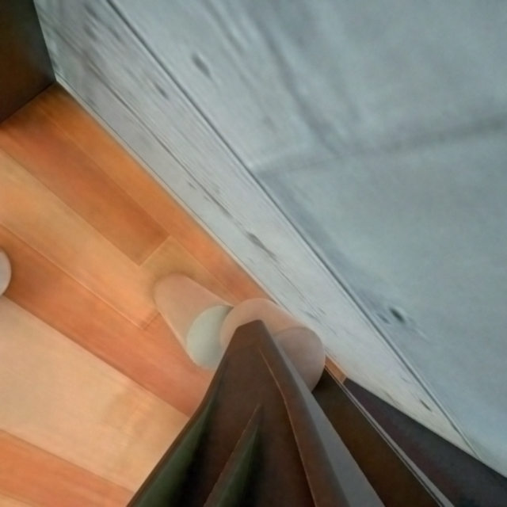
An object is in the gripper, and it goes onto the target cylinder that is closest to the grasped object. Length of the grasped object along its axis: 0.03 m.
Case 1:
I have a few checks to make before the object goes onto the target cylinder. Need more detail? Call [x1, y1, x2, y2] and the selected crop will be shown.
[130, 230, 290, 390]
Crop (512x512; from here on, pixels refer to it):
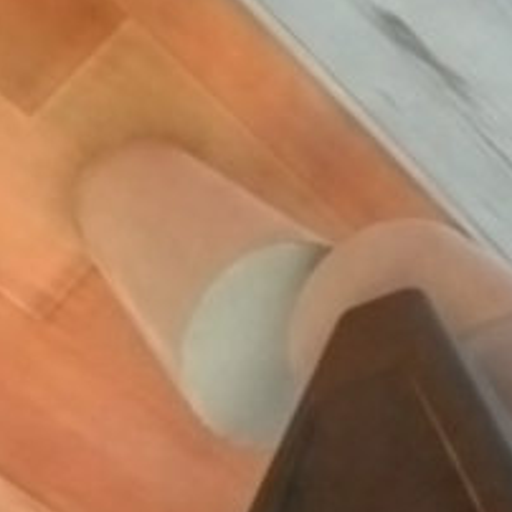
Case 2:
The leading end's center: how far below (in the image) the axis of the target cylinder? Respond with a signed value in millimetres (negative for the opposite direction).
-6.2
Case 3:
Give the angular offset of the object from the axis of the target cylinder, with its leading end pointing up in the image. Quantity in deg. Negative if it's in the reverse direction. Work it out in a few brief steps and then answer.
Leading end at [396, 326]
10 mm back along its center line: [429, 360]
If it were straight, that would be at [434, 353]
The difference has a component of 6.4 px down in the image
At about 8.11 px/mm, that's 6.4 / 8.11 = 0.8 mm
Its rear end leans asin(0.8 / 10) = 5° that way, so its leading end points up in the image
So: +5
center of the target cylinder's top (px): [285, 345]
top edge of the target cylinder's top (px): [284, 240]
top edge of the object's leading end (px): [399, 218]
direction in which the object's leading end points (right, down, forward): [-0.39, -0.18, 0.90]
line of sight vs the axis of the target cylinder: 29 deg
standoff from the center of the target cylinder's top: 15.1 mm
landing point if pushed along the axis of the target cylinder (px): [347, 291]
